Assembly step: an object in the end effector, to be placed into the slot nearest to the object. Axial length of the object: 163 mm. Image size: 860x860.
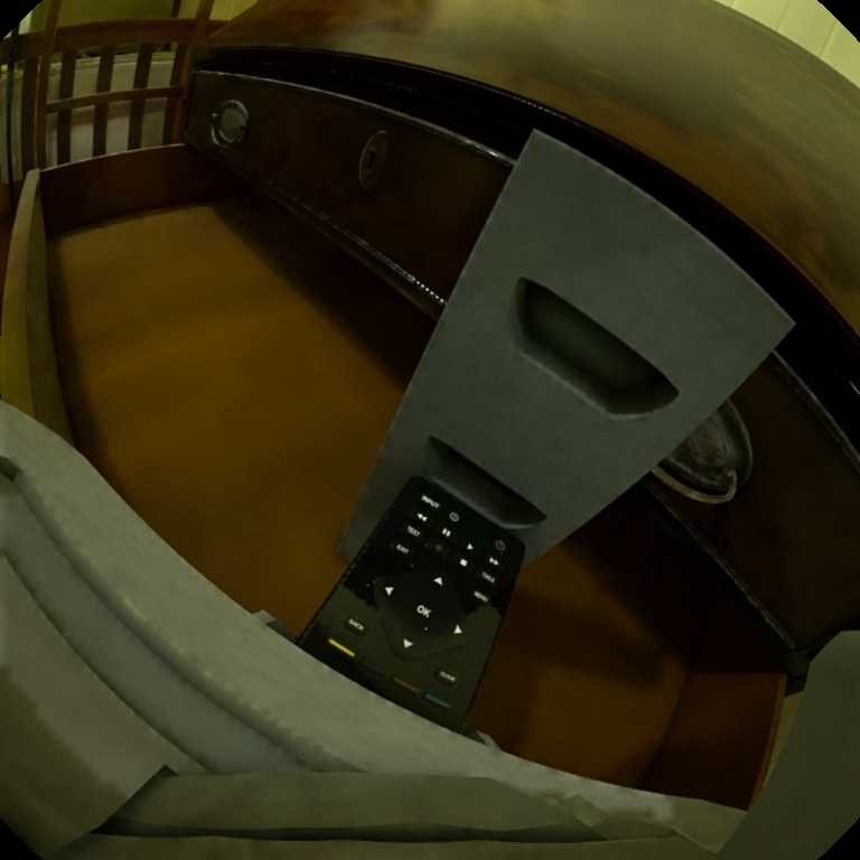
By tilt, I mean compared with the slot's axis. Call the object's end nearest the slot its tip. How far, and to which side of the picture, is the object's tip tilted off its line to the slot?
4° to the left
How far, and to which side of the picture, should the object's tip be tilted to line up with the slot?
4° to the right
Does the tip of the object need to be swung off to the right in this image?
Yes.
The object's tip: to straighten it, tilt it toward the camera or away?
Toward, by 4°.
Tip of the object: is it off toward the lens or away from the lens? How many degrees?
Away from the lens, 4°
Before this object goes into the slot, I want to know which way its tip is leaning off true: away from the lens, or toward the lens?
Away from the lens
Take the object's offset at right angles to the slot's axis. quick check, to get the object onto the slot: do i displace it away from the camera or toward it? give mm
toward the camera, 13.6 mm
